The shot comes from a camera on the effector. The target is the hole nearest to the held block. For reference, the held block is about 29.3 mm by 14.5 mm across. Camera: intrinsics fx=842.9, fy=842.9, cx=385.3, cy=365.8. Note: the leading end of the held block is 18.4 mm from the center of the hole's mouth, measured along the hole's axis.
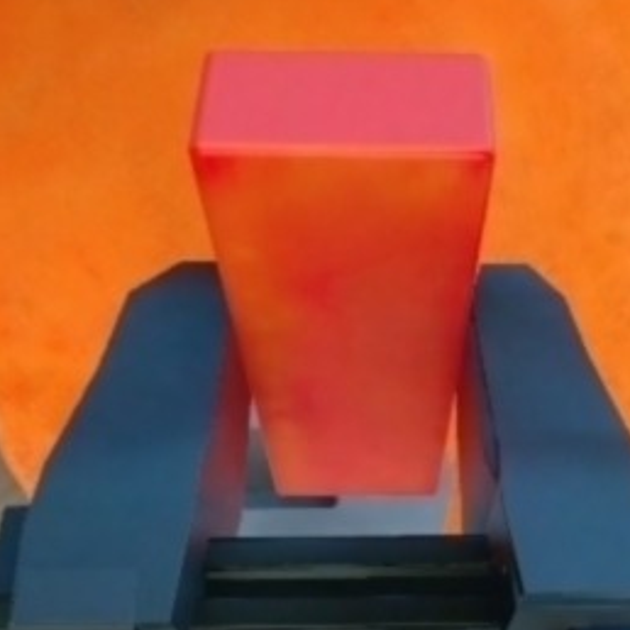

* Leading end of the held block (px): (358, 461)
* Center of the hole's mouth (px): (255, 467)
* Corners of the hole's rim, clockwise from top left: (176, 428), (336, 426), (338, 507), (168, 511)
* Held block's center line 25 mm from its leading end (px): (355, 396)
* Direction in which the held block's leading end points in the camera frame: [-0.01, 0.51, 0.86]
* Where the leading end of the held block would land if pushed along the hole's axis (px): (354, 503)
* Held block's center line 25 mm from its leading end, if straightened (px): (365, 387)

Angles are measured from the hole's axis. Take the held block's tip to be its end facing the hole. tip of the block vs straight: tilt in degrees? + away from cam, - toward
+4°

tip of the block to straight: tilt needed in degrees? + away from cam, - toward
-4°

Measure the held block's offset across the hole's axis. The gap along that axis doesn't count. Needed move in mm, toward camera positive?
-8.9 mm

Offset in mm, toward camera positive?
8.9 mm

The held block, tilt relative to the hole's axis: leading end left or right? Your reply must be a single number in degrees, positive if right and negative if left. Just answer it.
4

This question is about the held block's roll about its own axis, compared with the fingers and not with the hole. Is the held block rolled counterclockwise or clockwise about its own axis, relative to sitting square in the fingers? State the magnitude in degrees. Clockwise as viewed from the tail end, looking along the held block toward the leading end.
1° clockwise

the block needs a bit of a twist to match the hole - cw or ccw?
ccw

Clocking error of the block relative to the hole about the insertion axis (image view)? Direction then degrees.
CW 4 deg
